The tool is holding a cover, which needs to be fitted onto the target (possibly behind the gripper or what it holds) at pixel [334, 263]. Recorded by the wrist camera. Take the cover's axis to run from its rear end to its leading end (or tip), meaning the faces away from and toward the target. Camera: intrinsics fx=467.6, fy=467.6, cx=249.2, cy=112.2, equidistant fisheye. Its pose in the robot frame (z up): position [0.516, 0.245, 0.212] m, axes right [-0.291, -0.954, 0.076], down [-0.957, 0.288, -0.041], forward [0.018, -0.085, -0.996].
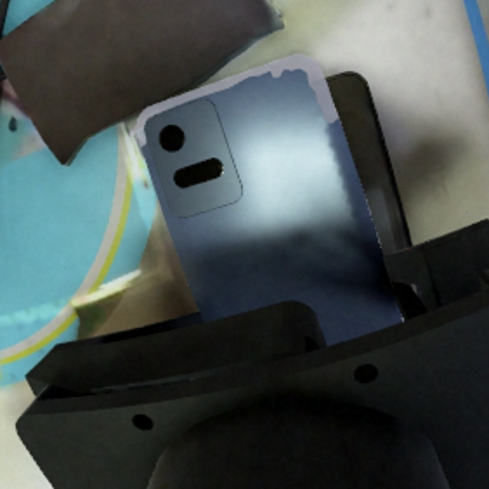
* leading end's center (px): (291, 291)
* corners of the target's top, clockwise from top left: (196, 114), (364, 64), (441, 373), (299, 428)
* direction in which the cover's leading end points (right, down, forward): [0.12, 0.04, 0.99]
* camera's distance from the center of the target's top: 21.9 cm
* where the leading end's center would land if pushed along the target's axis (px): (277, 262)
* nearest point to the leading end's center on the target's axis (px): (361, 291)
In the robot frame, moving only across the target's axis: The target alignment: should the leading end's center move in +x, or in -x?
-x
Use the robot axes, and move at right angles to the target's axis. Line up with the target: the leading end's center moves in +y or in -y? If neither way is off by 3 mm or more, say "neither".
-y
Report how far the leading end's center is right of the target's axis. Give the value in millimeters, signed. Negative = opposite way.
-26.8
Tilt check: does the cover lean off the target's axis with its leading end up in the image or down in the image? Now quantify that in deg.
0°
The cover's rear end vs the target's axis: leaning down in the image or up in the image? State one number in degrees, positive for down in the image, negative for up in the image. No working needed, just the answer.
0
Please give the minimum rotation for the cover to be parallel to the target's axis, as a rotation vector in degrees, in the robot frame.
[11, -3, 0]
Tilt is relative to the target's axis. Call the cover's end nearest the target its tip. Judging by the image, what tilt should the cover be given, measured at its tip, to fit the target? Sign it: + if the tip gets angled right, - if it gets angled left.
-11°
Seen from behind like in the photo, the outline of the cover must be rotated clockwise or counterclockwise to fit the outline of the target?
clockwise
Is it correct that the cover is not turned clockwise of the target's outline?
Yes
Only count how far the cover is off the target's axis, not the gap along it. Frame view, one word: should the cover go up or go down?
down
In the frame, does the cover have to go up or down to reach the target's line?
It has to go down in the frame.
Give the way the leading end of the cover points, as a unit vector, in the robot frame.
[-0.06, -0.19, -0.98]
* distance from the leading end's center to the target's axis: 26.9 mm
